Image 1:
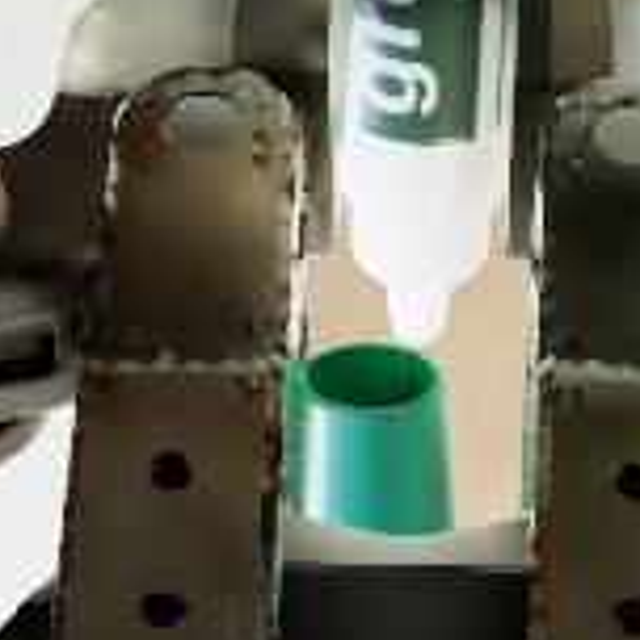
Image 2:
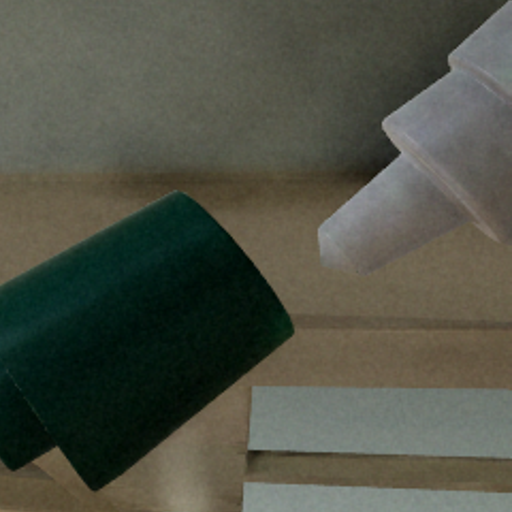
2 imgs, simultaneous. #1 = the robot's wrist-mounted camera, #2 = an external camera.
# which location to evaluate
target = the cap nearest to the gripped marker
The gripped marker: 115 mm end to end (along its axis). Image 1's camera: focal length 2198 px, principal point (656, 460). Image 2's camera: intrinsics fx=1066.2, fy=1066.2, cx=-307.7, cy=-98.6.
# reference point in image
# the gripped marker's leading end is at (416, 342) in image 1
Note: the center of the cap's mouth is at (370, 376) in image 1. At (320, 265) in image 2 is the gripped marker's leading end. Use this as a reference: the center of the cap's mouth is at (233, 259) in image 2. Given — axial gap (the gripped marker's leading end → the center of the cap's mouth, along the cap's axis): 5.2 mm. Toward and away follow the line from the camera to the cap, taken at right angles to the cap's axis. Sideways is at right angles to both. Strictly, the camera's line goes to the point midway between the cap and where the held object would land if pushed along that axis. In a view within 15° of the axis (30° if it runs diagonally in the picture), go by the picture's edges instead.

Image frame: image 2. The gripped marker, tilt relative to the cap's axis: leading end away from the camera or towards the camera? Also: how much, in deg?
Away, 13 deg
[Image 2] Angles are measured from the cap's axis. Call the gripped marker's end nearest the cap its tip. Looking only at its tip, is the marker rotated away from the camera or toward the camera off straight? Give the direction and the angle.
Away from the camera, 13°
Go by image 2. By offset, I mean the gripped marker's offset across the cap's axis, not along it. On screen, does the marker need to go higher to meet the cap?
Yes
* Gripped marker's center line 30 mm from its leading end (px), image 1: (426, 96)
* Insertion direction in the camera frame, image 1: [-0.07, 0.85, 0.53]
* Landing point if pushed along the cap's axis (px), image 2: (271, 297)
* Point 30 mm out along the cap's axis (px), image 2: (507, 77)
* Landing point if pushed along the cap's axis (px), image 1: (415, 387)
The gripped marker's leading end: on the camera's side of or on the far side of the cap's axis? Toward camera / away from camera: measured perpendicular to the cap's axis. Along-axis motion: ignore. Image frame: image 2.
Camera's side
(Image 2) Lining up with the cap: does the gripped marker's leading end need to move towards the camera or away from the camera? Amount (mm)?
Away, 2.7 mm
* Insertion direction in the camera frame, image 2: [-0.82, 0.57, 0.04]
